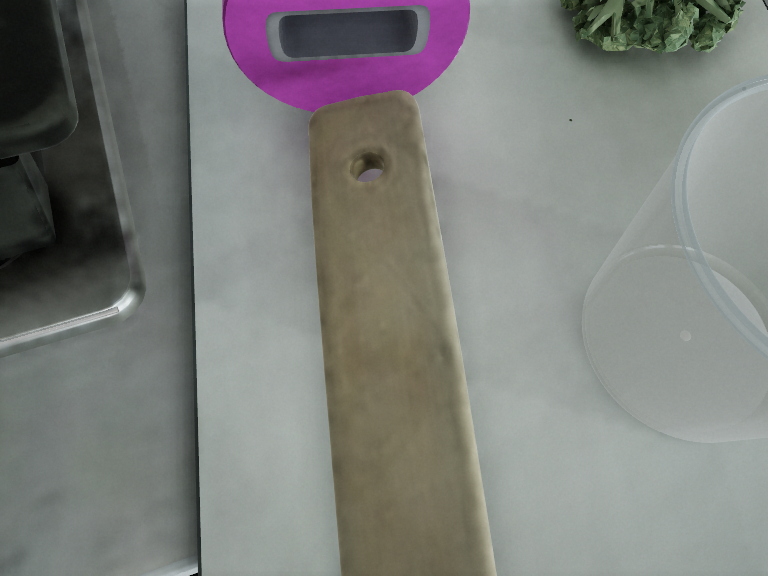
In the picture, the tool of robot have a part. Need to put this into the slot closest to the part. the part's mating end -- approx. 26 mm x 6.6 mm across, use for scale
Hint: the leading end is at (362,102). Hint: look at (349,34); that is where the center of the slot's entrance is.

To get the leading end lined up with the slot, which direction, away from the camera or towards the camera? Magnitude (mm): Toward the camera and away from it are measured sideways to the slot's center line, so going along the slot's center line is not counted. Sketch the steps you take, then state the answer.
Leading end at (362,102), slot at (349,34)
Gap along the axis ≈ 13.4 mm
Pushed straight in, it lands at (356,58)
Its miss has a component of 24.2 px away from the camera
Scale that way ≈ 3.29 px/mm
Offset = 24.2 / 3.29 = 7.4 mm
Final answer: towards, 7.4 mm
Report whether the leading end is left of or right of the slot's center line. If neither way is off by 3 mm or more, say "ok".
ok
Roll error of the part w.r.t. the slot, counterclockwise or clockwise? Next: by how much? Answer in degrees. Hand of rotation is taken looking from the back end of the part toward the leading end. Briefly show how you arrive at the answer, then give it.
Across its leading end, its midline runs from (316,112) to (408,92)
Matched to the slot, that would run from (314,104) to (408,99)
So it's rolled about 13° counterclockwise
Final answer: counterclockwise, 13°
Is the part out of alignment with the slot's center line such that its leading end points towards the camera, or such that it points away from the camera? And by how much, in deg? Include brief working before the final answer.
Leading end at (362,102)
50 mm back along its center line: (384,301)
If it were straight, that would be at (386,302)
The difference has a component of 1.3 px towards the camera
At about 1.84 px/mm, that's 1.3 / 1.84 = 0.7 mm
Its back end leans asin(0.7 / 50) = 1° that way, so its leading end points away from the camera
Final answer: away, 1°
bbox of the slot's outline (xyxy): [275, 9, 420, 58]
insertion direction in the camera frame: [-0.11, -0.92, 0.39]
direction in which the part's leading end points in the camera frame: [-0.10, -0.91, 0.40]
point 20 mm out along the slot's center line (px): (357,104)
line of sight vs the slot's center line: 44°
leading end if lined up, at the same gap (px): (354,80)
